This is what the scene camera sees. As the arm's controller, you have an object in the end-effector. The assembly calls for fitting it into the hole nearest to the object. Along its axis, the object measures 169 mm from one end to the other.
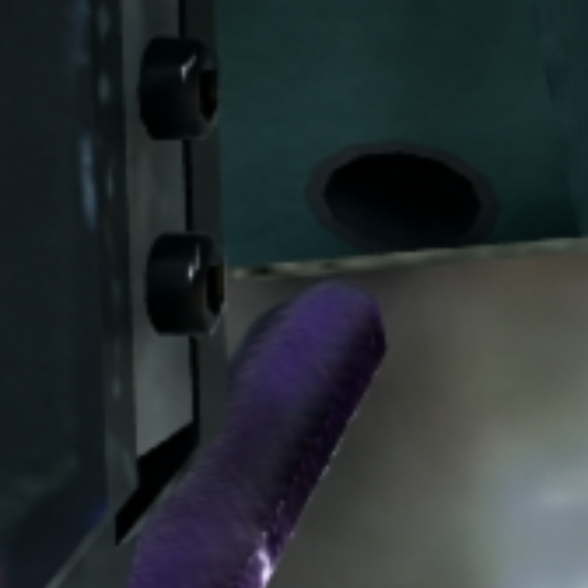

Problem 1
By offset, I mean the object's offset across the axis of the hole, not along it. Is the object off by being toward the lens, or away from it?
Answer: Toward the lens, 3.3 mm.
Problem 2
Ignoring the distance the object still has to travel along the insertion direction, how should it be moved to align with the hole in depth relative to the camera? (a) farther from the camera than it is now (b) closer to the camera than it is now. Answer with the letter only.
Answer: a
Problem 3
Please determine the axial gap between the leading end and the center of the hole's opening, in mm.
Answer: 18.9 mm
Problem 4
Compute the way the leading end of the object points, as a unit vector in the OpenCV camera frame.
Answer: [0.27, -0.40, 0.87]
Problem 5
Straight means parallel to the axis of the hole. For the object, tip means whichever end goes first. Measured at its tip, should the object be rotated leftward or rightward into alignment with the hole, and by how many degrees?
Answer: Leftward, 5°
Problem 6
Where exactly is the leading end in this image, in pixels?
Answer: (346, 297)
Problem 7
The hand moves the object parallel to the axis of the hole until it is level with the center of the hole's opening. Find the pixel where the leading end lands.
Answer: (402, 153)
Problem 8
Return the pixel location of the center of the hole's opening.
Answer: (402, 200)
